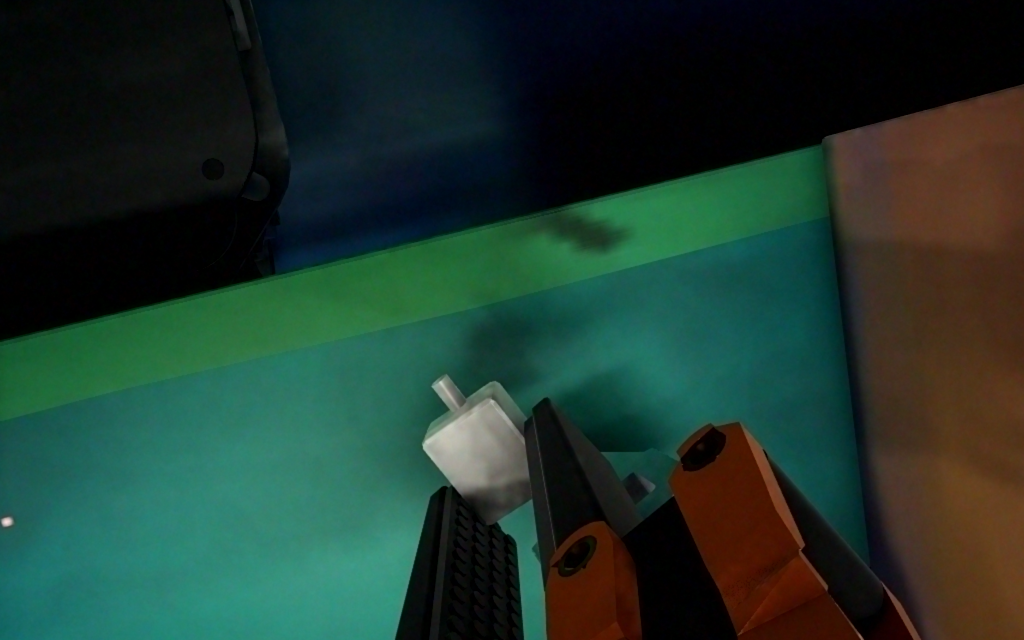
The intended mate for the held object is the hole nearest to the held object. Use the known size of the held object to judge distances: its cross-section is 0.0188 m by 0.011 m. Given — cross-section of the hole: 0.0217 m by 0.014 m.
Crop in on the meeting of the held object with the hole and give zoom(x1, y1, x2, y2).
zoom(340, 290, 690, 640)
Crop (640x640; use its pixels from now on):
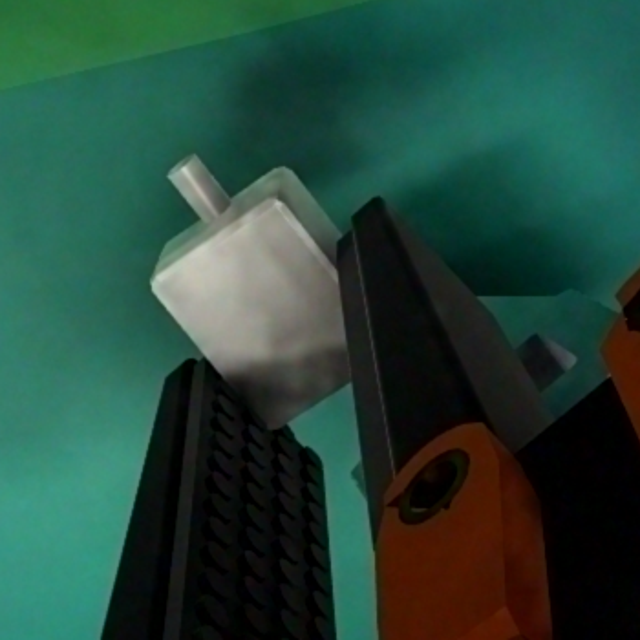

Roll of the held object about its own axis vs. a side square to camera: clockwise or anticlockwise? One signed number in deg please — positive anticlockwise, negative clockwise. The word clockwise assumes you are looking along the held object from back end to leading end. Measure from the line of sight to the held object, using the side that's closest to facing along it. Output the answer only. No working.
-19

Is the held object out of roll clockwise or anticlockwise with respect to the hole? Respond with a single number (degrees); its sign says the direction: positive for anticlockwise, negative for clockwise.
-19

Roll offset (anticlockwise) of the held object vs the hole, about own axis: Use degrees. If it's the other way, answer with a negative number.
-19

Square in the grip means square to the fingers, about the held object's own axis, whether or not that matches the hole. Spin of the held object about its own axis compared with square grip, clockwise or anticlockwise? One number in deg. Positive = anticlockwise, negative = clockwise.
-5

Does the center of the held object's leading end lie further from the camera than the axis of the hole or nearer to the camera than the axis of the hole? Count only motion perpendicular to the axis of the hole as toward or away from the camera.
nearer
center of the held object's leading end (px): (337, 373)
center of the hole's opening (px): (488, 402)
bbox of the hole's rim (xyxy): [403, 330, 580, 482]
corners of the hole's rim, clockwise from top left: (403, 443), (537, 330), (580, 359), (435, 482)
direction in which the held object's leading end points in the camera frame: [0.60, 0.78, 0.17]
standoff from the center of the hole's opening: 15.0 mm
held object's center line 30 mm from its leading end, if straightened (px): (179, 172)
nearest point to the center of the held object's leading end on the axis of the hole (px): (415, 307)
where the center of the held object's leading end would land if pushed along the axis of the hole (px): (412, 469)
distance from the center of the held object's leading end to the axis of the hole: 11.9 mm
